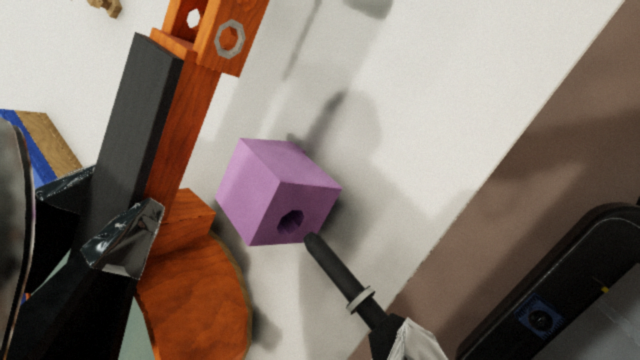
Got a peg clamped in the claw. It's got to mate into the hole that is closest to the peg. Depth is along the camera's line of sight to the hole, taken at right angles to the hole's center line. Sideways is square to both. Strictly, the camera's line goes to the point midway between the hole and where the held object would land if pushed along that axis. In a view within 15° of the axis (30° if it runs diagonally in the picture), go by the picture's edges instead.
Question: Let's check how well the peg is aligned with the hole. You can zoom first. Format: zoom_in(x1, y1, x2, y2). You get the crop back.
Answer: zoom_in(240, 180, 370, 310)
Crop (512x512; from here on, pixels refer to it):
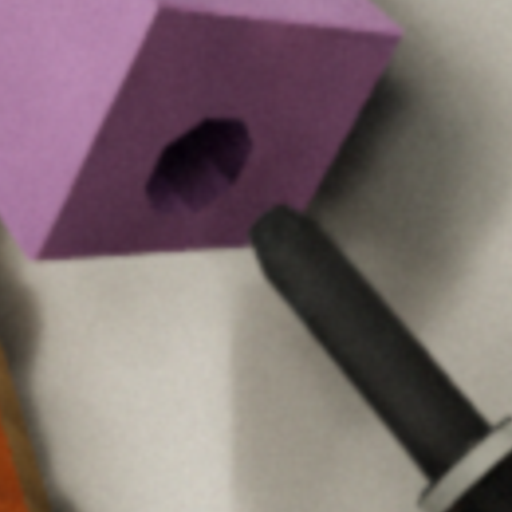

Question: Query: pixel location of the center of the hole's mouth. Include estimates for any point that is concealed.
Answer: [200, 167]

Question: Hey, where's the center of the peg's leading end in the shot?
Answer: [266, 219]

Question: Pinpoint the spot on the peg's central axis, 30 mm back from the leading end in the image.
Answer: [471, 468]

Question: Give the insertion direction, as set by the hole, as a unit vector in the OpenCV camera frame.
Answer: [-0.58, -0.54, 0.61]

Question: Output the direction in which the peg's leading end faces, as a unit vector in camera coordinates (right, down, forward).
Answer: [-0.62, -0.66, 0.43]

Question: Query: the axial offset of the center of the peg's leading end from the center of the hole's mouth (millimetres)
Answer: 11.3 mm

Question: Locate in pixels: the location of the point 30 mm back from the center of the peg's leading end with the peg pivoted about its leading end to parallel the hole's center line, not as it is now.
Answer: [466, 449]

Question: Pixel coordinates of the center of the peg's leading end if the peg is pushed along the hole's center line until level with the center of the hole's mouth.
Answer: [205, 149]

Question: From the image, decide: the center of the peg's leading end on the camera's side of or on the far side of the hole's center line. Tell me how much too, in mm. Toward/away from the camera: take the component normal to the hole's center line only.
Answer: Camera's side, 1.7 mm

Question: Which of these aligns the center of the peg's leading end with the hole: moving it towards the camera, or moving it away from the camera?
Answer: Away

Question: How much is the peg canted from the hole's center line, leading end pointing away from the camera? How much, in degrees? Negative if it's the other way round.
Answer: -13

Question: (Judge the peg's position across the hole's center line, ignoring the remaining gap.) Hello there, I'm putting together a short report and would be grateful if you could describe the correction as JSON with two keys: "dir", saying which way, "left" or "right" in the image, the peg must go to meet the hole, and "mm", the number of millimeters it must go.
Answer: {"dir": "left", "mm": 1.6}

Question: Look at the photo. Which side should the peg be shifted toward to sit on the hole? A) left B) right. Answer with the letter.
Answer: A
